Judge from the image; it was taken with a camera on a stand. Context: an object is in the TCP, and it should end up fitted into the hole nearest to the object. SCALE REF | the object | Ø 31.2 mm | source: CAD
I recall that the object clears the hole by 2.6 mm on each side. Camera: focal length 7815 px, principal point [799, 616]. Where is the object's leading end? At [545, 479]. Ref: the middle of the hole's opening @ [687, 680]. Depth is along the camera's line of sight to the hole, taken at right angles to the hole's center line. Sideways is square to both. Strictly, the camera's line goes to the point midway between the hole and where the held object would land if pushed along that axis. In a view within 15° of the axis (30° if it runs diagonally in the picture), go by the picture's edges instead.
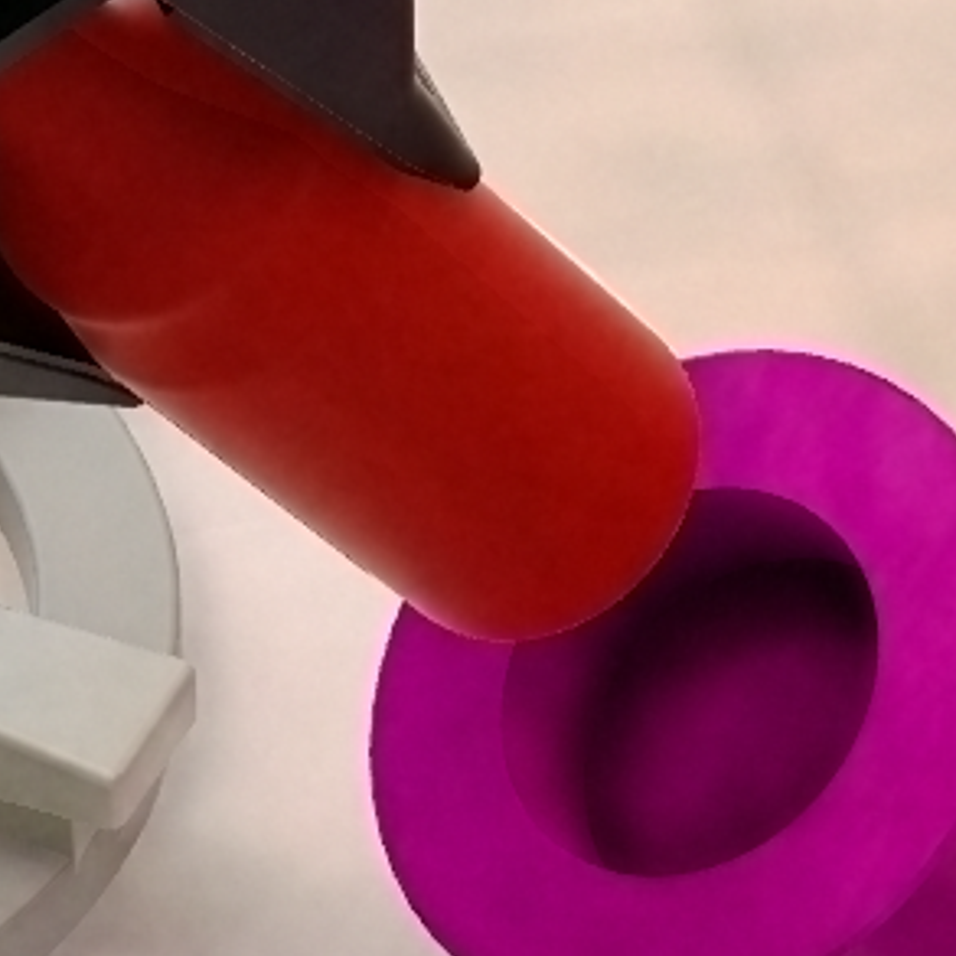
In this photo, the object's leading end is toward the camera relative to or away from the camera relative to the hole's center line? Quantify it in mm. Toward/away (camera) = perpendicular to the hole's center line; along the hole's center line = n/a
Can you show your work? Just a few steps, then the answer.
Leading end at [545, 479], hole at [687, 680]
Gap along the axis ≈ 19.3 mm
Pushed straight in, it lands at [646, 565]
Its miss has a component of 105.9 px away from the camera
Scale that way ≈ 9.35 px/mm
Offset = 105.9 / 9.35 = 11.3 mm
Final answer: Away, 11.3 mm

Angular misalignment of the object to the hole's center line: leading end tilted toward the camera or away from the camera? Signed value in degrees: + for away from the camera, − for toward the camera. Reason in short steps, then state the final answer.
If it were straight, the object would be seen about 37° from end-on
It's seen about 37° from end-on
Its back end leans 37 - 37 = 0°
Final answer: 0

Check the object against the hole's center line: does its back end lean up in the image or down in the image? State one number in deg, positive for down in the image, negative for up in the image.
+1

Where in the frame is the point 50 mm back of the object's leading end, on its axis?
[256, 241]

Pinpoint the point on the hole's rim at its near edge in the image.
[820, 793]

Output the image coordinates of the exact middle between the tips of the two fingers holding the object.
[264, 238]

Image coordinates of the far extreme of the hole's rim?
[558, 569]

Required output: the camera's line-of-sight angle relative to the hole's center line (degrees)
35°

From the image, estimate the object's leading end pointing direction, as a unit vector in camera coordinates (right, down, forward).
[0.44, 0.37, 0.82]

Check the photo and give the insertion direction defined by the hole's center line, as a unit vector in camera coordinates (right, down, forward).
[0.43, 0.38, 0.82]

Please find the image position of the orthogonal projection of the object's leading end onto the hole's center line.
[587, 596]
